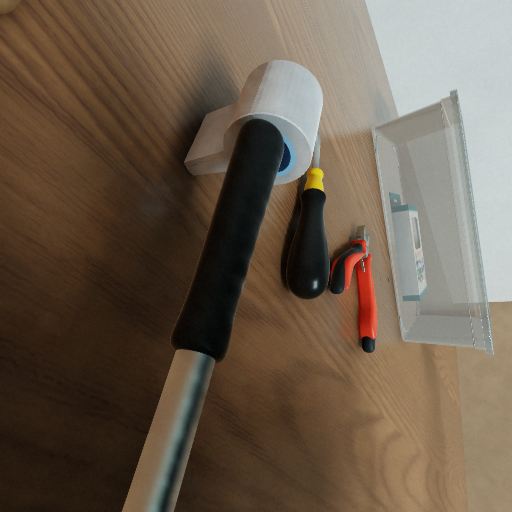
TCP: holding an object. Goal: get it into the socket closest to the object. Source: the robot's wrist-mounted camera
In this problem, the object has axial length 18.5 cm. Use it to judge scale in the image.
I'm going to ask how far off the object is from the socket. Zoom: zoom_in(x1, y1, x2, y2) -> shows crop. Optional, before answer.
zoom_in(110, 0, 420, 310)
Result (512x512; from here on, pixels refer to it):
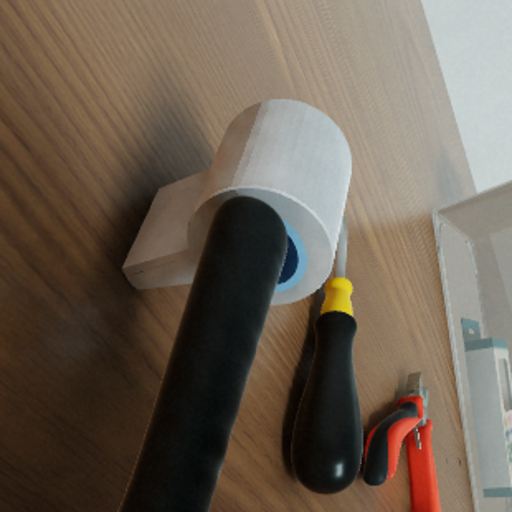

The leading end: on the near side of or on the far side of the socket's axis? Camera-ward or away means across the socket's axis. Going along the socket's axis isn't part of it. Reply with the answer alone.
Near side

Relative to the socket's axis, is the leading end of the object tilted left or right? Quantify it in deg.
0 deg

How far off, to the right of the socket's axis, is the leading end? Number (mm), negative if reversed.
-3.0

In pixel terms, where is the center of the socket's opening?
(258, 252)

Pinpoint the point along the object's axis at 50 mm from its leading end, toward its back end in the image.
(197, 405)

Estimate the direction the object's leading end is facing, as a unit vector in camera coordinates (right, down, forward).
[0.22, -0.84, 0.50]

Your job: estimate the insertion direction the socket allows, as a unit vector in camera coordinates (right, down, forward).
[0.22, -0.82, 0.52]

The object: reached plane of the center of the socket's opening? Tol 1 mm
Yes

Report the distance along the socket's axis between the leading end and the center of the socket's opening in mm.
0.5 mm

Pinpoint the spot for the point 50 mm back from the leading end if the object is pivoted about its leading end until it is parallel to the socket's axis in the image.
(196, 402)

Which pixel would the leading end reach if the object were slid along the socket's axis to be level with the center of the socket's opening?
(254, 221)
